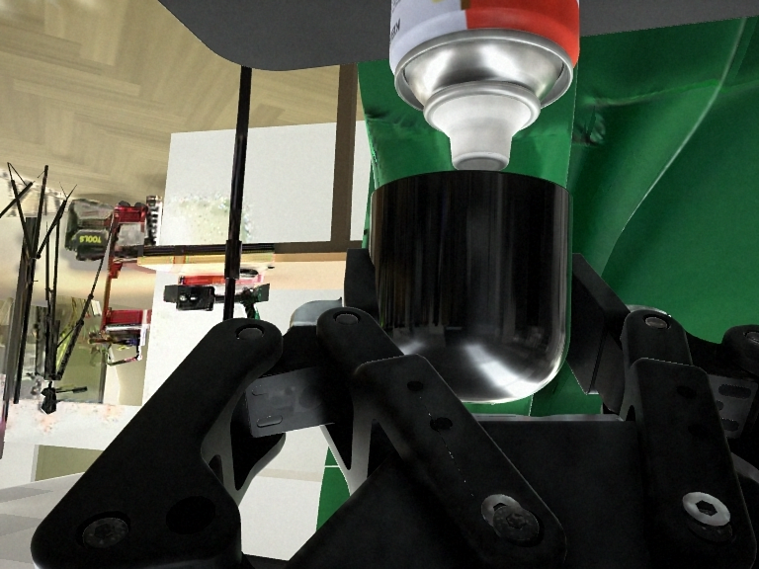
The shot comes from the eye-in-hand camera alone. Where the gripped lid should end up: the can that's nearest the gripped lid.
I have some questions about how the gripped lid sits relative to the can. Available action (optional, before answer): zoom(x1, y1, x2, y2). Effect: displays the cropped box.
zoom(310, 40, 670, 400)
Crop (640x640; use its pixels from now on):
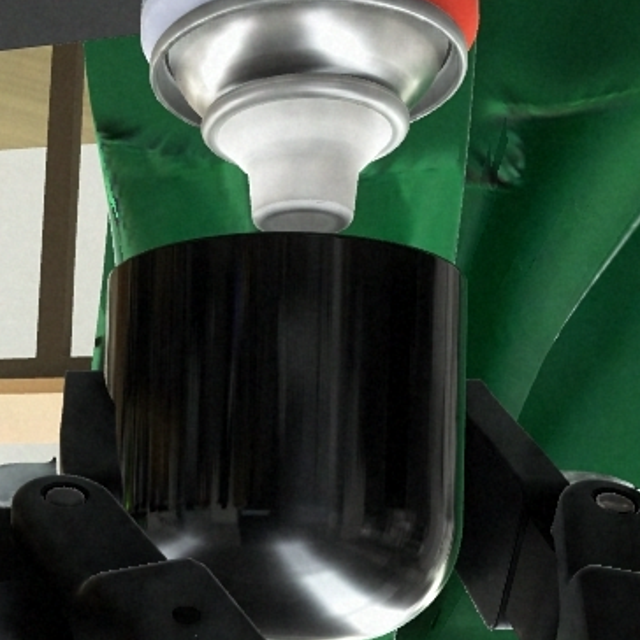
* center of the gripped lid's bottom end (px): (283, 289)
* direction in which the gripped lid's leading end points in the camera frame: [0.05, -0.99, 0.15]
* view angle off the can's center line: 71°
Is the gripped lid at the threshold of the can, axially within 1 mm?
no
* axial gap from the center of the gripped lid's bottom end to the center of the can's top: 12 mm
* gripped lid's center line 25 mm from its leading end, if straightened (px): (280, 452)
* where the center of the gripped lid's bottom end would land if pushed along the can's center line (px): (284, 216)
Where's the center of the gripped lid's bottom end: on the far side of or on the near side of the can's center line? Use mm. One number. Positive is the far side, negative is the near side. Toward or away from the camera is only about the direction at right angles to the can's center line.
-4
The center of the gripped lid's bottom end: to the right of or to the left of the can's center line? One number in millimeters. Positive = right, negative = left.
-3
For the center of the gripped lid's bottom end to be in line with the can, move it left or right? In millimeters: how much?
right, 3 mm
